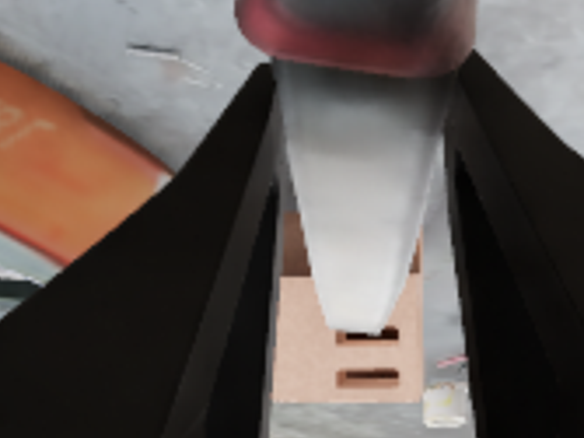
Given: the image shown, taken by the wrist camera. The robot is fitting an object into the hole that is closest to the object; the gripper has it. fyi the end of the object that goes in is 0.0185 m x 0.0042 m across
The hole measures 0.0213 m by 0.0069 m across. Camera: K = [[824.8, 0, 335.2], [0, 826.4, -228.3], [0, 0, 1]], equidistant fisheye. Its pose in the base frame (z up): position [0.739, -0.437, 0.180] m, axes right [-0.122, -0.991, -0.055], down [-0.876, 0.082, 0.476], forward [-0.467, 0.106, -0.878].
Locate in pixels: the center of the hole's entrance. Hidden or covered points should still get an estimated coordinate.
(367, 336)
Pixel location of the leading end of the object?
(354, 326)
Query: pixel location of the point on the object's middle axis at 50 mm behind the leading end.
(357, 296)
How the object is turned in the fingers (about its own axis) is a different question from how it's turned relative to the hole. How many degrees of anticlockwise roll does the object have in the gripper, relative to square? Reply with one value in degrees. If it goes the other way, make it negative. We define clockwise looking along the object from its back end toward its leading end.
-8.2
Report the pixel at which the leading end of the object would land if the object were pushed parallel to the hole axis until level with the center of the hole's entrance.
(359, 324)
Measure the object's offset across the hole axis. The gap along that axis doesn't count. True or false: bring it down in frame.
True
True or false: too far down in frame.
False
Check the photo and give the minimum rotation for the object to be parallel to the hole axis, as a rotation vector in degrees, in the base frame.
[-3, -13, 6]
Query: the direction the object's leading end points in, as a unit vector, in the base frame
[-0.97, 0.13, -0.23]
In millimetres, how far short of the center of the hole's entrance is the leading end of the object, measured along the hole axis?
Hard to tell from nearly end-on: about 0 to 19 mm. A side view would settle it.
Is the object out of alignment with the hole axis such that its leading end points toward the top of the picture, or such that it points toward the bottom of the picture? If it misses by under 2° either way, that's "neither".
Down
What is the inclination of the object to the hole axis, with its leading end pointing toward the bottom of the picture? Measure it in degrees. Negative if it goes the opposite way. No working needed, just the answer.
+13.3
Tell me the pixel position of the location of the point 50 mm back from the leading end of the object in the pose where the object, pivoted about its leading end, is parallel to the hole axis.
(333, 336)
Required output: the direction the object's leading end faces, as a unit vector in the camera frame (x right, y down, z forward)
[0.01, 0.75, 0.66]
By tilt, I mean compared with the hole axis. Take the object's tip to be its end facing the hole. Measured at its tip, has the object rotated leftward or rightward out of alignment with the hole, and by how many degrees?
Leftward, 7.1°
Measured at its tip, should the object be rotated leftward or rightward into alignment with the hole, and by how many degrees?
Rightward, 7.1°
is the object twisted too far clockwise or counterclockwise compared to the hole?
clockwise
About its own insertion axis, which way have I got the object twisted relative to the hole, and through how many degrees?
Clockwise, through 7.3 degrees.
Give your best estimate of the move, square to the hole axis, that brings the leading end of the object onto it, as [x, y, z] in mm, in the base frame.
[-2.0, -2.6, 4.1]
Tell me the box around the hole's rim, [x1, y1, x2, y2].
[335, 326, 399, 346]
